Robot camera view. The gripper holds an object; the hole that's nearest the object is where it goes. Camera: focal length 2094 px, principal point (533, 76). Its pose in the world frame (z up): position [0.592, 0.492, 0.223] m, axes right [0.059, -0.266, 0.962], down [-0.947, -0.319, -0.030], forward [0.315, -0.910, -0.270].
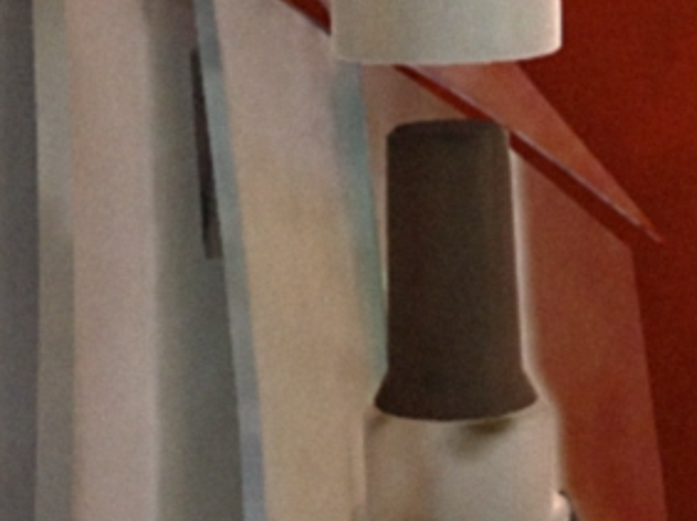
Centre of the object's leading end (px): (447, 126)
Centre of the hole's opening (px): (447, 50)
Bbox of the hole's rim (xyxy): [347, 39, 546, 62]
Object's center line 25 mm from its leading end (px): (459, 488)
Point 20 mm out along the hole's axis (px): (459, 347)
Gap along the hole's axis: 5 mm
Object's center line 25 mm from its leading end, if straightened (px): (461, 488)
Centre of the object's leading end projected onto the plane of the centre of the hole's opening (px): (443, 47)
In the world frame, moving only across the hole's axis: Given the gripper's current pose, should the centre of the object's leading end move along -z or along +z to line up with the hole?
+z
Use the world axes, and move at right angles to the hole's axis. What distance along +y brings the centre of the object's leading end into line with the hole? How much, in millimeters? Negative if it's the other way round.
1
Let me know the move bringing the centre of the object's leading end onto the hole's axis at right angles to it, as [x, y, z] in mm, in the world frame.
[-0.7, 1.5, 0.8]
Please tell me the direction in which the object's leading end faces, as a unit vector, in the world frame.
[0.90, 0.43, 0.03]
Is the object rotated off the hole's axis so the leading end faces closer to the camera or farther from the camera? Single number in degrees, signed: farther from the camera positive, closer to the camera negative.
0
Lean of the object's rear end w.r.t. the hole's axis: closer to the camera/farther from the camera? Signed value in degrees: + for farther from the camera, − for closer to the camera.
0
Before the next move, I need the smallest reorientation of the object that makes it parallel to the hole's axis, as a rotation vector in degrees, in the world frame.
[0, 0, 0]
